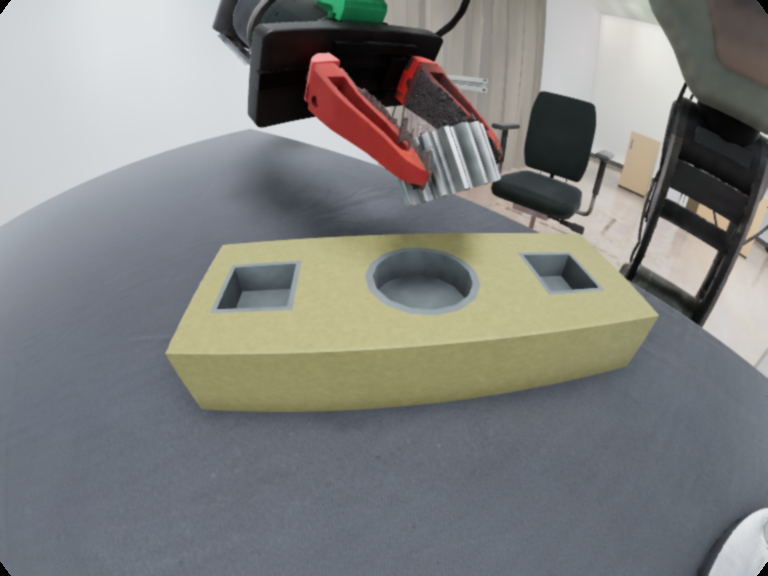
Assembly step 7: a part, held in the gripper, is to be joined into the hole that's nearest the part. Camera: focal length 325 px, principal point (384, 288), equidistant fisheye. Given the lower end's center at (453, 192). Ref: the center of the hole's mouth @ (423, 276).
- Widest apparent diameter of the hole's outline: 100 px
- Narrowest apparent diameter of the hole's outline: 57 px
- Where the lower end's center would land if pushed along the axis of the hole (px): (444, 263)
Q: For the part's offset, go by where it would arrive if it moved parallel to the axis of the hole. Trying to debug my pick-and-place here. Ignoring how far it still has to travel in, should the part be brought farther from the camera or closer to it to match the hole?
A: Closer
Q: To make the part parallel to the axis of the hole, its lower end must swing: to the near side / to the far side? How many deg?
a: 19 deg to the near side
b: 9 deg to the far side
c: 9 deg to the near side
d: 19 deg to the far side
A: d
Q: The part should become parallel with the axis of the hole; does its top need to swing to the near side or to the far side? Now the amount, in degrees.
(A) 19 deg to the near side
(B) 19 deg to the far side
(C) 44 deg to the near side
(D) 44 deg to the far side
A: A
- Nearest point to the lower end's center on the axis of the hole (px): (430, 200)
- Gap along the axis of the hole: 36.4 mm
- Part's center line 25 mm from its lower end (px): (435, 137)
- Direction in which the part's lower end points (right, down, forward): [0.32, 0.92, 0.24]
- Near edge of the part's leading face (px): (448, 195)
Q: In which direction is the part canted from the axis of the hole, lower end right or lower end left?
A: Right
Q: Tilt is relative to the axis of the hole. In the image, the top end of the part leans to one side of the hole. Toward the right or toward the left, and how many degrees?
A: Toward the left, 23°
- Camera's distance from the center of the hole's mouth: 14.7 cm
